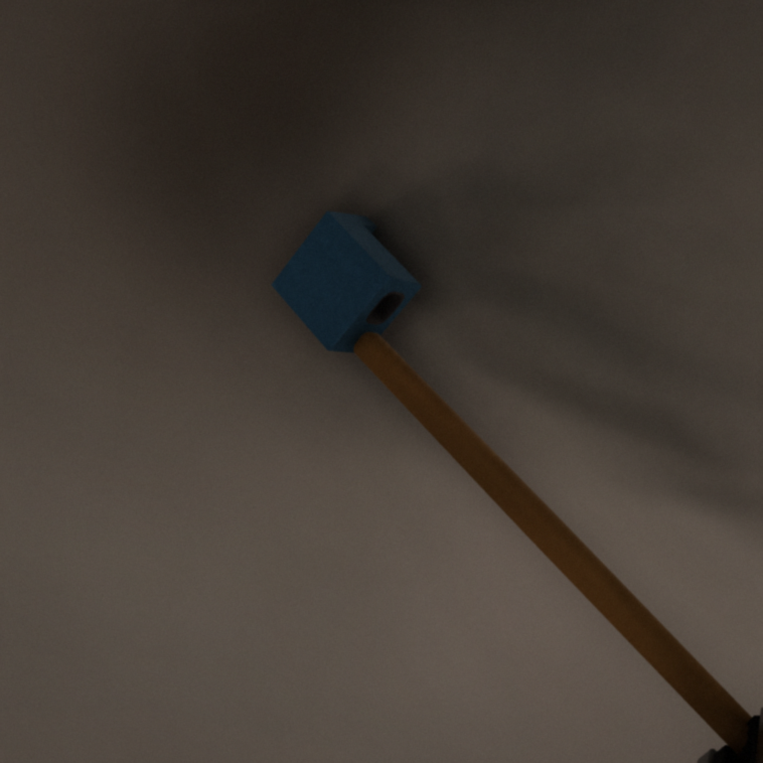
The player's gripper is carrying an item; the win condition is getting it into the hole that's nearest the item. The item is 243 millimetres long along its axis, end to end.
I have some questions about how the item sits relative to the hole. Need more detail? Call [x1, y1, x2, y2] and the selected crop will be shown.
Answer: [300, 250, 470, 420]
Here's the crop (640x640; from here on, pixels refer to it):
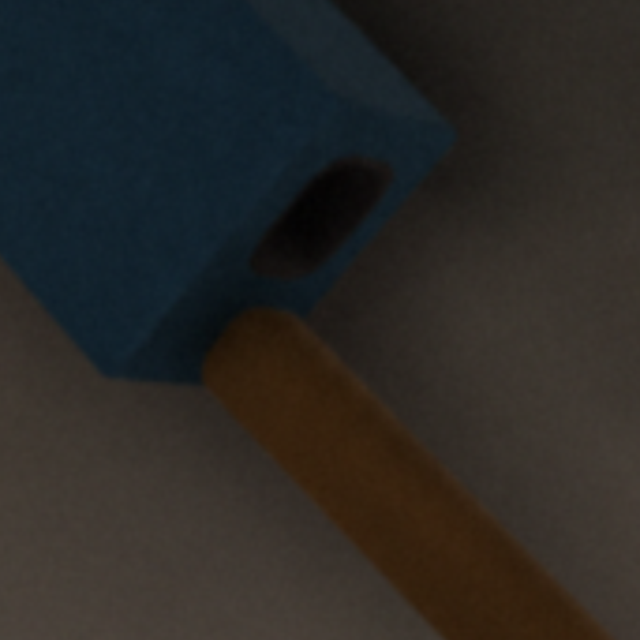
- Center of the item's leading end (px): (242, 342)
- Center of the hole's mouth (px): (322, 218)
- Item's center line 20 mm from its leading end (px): (437, 544)
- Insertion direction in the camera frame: [-0.62, -0.71, 0.34]
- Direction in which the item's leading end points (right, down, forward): [-0.62, -0.66, 0.43]
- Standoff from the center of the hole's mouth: 1.3 mm
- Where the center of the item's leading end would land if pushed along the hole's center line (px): (229, 328)
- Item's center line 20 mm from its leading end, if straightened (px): (436, 559)
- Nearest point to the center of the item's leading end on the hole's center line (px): (335, 232)
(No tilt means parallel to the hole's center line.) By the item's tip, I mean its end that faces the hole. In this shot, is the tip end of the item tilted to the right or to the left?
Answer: It's tilted to the left.
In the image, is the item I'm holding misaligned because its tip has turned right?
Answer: No
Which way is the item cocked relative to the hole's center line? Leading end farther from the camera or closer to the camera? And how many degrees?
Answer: Farther, 5 degrees
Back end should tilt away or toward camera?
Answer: away
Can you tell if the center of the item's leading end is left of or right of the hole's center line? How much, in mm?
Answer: Left, 9.2 mm
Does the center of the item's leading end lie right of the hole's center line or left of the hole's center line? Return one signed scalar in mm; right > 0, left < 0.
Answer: -9.2
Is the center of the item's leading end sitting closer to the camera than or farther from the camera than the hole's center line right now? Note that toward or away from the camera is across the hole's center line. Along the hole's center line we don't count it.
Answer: Farther
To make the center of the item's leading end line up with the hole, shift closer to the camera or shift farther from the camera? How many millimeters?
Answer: Closer, 2.9 mm
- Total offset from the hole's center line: 9.7 mm
